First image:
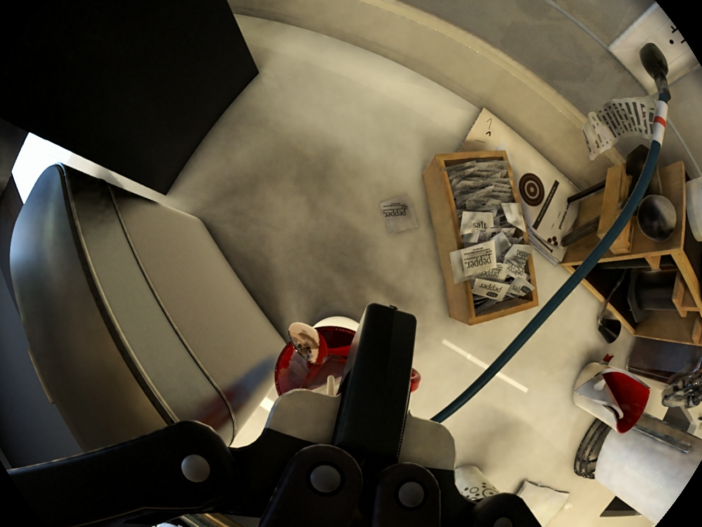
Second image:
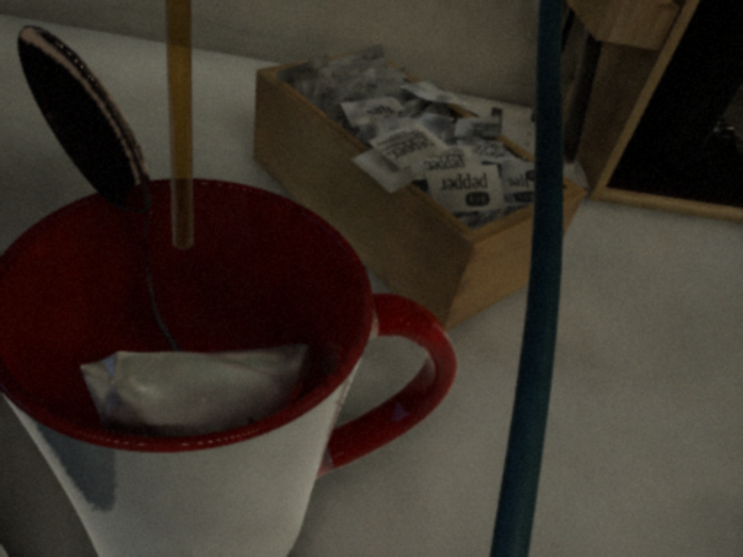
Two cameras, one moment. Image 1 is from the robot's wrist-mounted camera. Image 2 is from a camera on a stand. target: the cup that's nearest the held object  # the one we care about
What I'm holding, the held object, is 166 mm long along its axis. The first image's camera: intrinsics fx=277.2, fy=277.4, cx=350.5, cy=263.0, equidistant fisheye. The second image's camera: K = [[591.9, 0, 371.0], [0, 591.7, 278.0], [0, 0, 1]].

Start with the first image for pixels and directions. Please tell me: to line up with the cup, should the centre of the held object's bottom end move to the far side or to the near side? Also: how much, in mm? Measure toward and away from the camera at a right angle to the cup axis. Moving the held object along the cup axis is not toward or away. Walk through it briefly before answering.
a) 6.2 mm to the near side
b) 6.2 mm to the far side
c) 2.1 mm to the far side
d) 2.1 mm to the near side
The first image: leading end at (330, 378), cup at (331, 382)
The second image: leading end at (183, 245), cup at (191, 283)
Let g be the gap along the axis, d the offset away from the first image's camera, and s the offset to the right in the first image
s ≈ -1.1 mm
In the first image it looks -3.2 mm out along the axis: 0.37 g + 0.93 d + 0.01 s = -3.2
In the second image it looks 9.3 mm out along the axis: 0.71 g - 0.7 d + 0.04 s = 9.3
Solving: g = 7.0 mm, d = -6.2 mm
Final answer: b

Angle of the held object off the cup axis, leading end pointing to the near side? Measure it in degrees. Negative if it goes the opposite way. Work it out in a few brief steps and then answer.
Leading end at (330, 378)
30 mm back along its center line: (331, 387)
If it were straight, that would be at (327, 394)
The difference has a component of 6.7 px to the near side
At about 1.4 px/mm, that's 6.7 / 1.4 = 4.8 mm
Its back end leans asin(4.8 / 30) = 9° that way, so its leading end points to the far side
Final answer: -9

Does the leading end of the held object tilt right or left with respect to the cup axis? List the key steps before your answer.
Leading end at (330, 378)
30 mm back along its center line: (331, 387)
If it were straight, that would be at (327, 394)
The difference has a component of 2.2 px right
At about 1.58 px/mm, that's 2.2 / 1.58 = 1.4 mm
Its back end leans asin(1.4 / 30) = 3° that way, so its leading end points left
Final answer: Left

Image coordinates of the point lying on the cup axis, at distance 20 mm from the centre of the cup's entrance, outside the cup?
(329, 392)

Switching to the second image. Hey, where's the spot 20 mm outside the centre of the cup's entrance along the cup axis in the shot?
(188, 218)

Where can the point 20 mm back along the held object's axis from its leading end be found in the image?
(181, 168)

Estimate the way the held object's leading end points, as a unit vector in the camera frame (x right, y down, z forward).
[-0.16, 0.82, 0.55]

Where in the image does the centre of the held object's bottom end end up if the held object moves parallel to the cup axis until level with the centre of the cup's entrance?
(184, 266)

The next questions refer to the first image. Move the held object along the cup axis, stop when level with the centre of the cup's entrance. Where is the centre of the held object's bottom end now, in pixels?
(331, 375)

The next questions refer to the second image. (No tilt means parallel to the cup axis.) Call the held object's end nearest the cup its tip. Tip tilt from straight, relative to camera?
9° toward the camera.
